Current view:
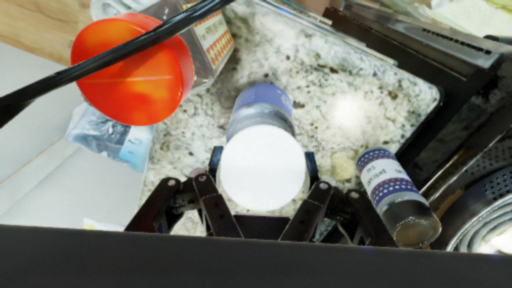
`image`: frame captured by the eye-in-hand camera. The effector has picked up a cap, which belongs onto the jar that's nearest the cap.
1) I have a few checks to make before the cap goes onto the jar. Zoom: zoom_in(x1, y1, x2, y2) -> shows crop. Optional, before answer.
zoom_in(200, 80, 350, 230)
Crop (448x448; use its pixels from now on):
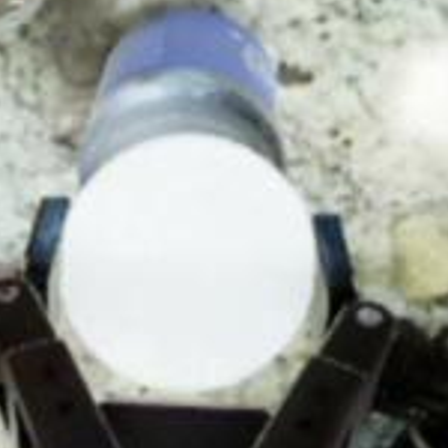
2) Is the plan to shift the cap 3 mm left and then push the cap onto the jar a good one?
No. Tilt the cap's back end 27 degrees to the far side, pivoting on its leading end. Then make that move, and guide it straight on.
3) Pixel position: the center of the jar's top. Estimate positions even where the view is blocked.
[177, 204]
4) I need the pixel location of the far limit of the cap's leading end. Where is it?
[179, 379]
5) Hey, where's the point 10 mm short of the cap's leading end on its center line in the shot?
[186, 265]
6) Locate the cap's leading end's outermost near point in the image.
[194, 132]
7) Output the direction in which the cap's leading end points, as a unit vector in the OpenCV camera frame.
[0.02, -0.10, 0.99]
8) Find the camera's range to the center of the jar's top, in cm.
22.8 cm
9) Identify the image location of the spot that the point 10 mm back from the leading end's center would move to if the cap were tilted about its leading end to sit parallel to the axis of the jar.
[185, 281]
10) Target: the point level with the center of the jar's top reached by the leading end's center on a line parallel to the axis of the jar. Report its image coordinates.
[189, 205]
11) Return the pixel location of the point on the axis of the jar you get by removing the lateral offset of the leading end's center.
[173, 256]
